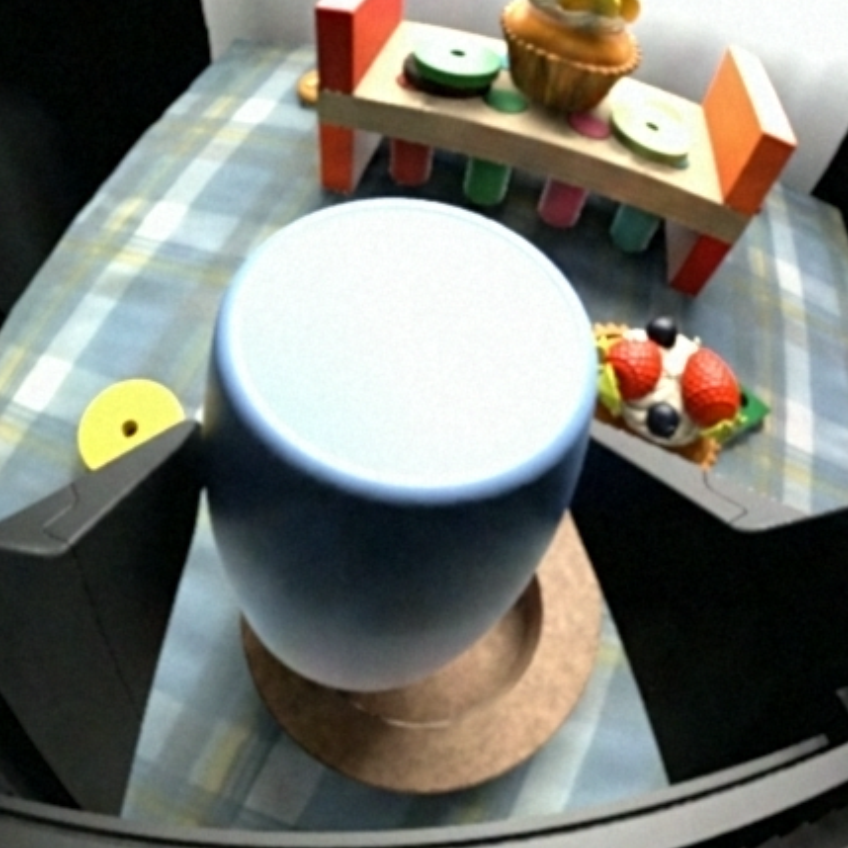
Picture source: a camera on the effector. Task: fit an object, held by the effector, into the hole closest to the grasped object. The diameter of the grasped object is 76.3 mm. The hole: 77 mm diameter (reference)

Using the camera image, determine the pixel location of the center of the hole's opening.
(428, 607)
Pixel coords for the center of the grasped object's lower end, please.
(367, 559)
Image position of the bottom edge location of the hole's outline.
(431, 727)
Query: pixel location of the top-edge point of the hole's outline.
(422, 494)
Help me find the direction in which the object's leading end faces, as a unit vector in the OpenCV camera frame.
[-0.01, 0.51, 0.86]
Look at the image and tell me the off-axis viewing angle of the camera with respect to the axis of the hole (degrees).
11 deg
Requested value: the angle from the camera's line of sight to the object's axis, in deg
17 deg
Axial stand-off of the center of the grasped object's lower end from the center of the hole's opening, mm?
Hard to tell when looking along the axis: about 12 to 32 mm. A side view would settle it.
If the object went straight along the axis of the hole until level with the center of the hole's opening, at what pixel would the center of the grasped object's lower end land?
(365, 572)
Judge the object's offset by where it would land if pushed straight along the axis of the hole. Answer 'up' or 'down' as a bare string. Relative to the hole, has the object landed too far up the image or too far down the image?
up
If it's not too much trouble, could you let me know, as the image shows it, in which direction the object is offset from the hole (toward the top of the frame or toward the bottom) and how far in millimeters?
Toward the top of the frame, 12.0 mm
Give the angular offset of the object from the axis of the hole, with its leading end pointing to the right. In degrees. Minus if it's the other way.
-1
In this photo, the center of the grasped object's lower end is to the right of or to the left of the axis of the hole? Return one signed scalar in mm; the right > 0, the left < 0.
-20.0
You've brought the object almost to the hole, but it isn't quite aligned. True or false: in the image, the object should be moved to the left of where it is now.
False
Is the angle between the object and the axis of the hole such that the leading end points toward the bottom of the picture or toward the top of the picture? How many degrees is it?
down, 4 deg
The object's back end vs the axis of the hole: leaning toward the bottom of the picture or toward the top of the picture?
up
